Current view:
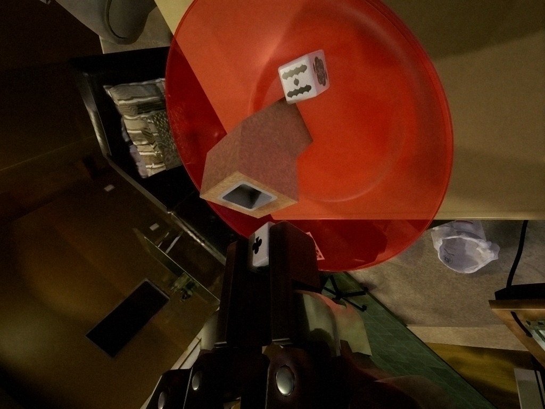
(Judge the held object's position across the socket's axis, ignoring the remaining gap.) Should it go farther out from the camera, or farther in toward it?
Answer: Farther in toward the camera, 4.0 mm.
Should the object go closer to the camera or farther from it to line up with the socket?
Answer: Closer
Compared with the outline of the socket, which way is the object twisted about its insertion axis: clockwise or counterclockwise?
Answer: It's twisted counterclockwise.
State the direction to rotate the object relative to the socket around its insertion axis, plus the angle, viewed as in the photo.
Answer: clockwise, 6°
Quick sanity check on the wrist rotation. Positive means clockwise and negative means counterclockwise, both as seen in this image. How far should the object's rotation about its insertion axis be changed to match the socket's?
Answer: 6°
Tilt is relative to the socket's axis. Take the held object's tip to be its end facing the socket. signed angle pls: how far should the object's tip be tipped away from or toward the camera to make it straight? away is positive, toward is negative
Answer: -12°
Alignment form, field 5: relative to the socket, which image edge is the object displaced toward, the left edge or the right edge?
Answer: Right edge
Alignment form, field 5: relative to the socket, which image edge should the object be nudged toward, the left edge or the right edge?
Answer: Left edge
